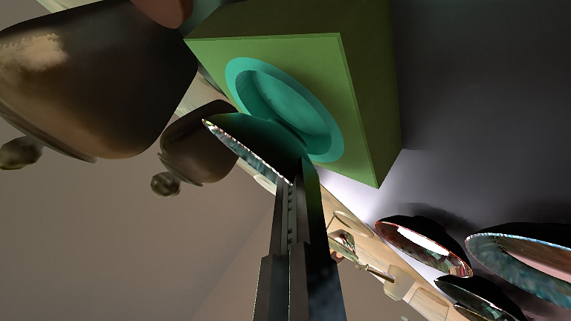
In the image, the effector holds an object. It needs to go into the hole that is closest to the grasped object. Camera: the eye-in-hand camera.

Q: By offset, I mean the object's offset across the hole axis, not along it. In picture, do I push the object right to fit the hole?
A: No
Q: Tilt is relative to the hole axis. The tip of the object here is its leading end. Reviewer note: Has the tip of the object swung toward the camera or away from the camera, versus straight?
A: The tip has swung 7° toward the camera.
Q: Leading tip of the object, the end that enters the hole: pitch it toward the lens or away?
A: Away
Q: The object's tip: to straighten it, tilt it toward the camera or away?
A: Away, by 7°.
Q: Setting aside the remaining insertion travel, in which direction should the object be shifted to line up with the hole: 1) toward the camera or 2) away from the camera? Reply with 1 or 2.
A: 2
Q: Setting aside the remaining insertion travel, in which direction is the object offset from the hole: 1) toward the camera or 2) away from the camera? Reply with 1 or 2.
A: 1
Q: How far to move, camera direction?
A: 3.9 mm away from the camera.
